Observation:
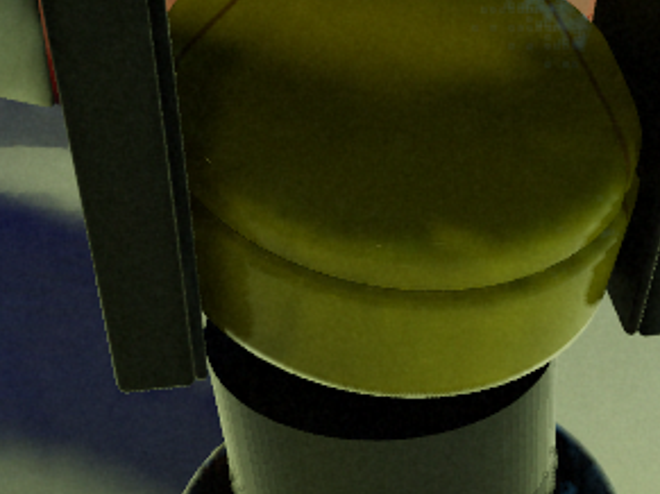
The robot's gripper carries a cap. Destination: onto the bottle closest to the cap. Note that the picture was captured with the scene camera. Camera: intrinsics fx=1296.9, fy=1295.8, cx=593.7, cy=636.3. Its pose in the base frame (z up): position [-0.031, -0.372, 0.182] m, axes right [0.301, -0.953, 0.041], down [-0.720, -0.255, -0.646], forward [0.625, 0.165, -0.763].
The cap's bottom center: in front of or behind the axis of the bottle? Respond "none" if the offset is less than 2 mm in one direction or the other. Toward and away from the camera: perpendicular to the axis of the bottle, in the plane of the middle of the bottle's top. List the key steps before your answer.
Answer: Bottom at (393, 226), bottle at (383, 323)
Gap along the axis ≈ 8.3 mm
Pushed straight on, it lands at (400, 302)
Its miss has a component of 19.9 px away from the viewer
Scale that way ≈ 6.34 px/mm
Offset = 19.9 / 6.34 = 3.1 mm
Answer: behind
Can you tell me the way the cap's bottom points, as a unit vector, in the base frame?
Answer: [0.11, 0.20, -0.97]
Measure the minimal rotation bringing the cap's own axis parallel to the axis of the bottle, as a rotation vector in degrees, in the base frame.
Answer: [-11, 7, 0]
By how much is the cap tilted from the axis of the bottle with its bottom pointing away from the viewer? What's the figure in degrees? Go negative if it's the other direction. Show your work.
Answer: If it were straight, the cap would be seen about 58° from end-on
It's seen about 47° from end-on
Its tail end leans 58 - 47 = 11° toward the viewer, so its bottom points away from the viewer
Answer: 11
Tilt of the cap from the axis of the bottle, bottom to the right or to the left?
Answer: left
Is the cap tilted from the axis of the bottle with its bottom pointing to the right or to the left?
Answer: left
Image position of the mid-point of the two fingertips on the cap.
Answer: (399, 290)
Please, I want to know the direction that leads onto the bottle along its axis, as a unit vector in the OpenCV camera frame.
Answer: [-0.04, 0.65, 0.76]
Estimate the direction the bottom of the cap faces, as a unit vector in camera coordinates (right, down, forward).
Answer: [-0.19, 0.50, 0.85]
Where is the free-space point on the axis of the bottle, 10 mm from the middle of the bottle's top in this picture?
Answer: (374, 229)
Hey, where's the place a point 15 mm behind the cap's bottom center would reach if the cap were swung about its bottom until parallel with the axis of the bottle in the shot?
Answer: (379, 64)
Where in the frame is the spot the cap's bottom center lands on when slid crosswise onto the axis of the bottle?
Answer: (375, 246)
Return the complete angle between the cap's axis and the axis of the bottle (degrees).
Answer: 13°
